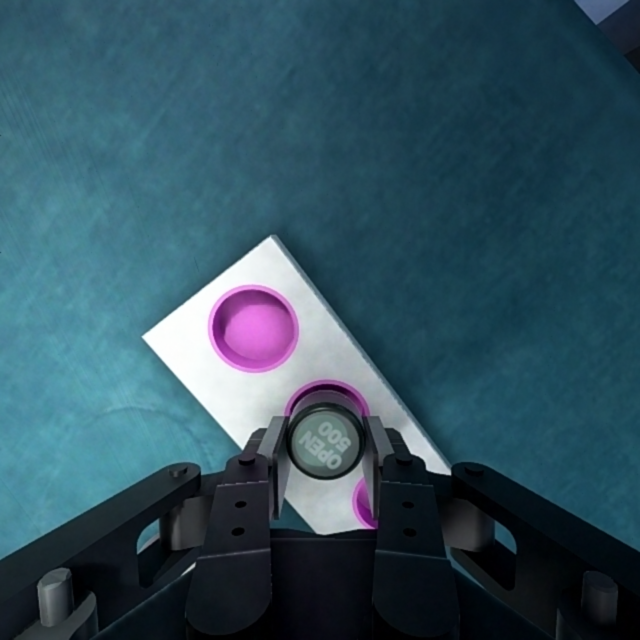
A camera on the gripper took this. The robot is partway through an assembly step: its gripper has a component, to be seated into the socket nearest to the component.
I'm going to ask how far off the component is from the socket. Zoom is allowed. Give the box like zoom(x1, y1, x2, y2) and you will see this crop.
zoom(250, 330, 390, 470)
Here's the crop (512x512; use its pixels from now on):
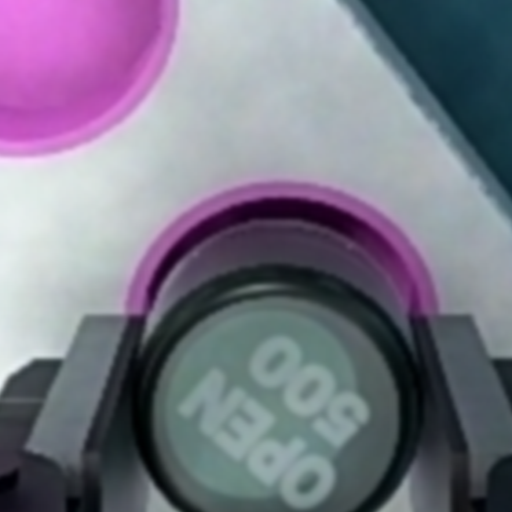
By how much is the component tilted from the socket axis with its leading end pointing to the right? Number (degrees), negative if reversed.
1.2
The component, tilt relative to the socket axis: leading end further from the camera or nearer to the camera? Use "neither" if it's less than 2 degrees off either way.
further
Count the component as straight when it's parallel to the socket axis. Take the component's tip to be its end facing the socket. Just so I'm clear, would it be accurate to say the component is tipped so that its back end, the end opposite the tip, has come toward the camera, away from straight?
Yes
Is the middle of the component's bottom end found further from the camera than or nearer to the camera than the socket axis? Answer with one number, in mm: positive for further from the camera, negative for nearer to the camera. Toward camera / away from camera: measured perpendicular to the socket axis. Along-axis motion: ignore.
0
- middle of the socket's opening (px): (281, 329)
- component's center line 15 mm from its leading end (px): (277, 400)
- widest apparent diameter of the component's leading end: 264 px
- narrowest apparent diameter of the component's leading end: 254 px
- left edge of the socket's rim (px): (140, 335)
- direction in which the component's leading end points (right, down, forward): [0.02, -0.09, 1.00]
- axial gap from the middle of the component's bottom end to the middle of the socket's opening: 4 mm
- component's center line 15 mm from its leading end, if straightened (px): (281, 418)
